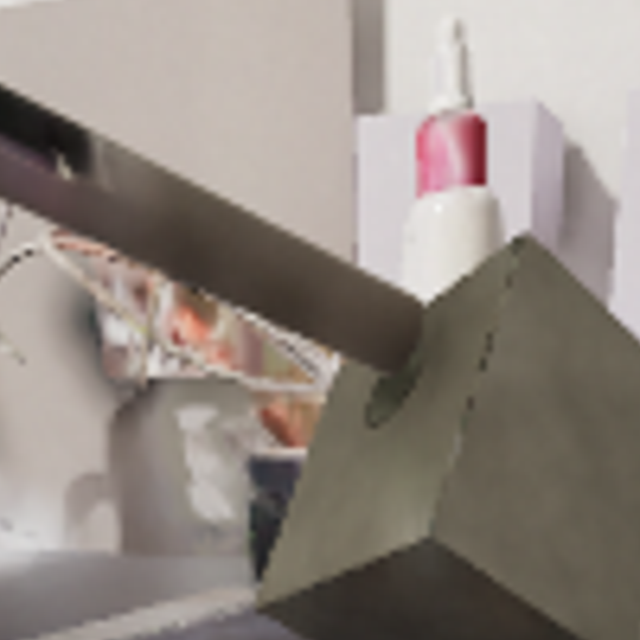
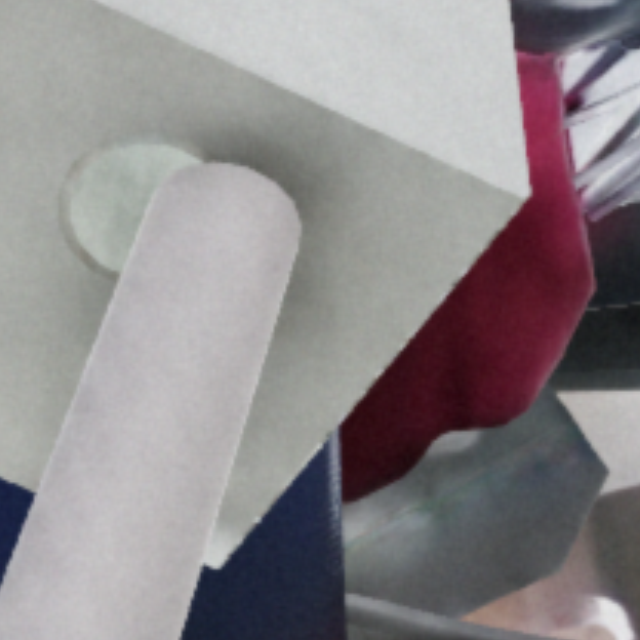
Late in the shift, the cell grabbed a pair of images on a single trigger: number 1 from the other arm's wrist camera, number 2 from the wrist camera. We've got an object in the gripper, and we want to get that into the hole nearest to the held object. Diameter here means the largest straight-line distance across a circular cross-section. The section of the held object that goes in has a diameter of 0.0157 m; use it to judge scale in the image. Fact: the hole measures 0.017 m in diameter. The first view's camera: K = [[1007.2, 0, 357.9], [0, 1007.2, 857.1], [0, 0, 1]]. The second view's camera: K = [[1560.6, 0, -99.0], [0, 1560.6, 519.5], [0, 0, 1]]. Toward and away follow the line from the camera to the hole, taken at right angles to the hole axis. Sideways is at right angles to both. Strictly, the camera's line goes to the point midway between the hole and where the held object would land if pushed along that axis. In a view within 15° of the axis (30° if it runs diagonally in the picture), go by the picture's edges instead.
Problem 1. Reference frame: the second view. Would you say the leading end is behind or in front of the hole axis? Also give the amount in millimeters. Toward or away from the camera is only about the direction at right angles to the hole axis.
In front, 3 mm
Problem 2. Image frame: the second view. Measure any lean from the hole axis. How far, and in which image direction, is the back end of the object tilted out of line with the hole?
8° to the left
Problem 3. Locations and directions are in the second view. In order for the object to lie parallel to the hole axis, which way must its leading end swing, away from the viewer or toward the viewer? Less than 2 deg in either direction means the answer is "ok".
Away
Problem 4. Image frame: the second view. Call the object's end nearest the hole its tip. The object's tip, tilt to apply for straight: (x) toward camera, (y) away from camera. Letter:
y
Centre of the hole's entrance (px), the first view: (393, 385)
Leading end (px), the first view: (403, 337)
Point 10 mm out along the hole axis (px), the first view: (356, 356)
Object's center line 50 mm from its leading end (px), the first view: (172, 225)
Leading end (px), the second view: (224, 222)
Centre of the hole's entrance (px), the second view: (148, 213)
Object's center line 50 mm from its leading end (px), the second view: (91, 608)
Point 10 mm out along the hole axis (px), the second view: (138, 268)
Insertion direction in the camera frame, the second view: [0.21, -0.70, 0.68]
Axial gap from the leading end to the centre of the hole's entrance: 4 mm
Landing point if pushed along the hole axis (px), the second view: (226, 199)
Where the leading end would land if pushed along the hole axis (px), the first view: (419, 350)
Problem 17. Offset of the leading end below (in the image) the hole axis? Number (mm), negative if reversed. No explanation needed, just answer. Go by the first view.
-8
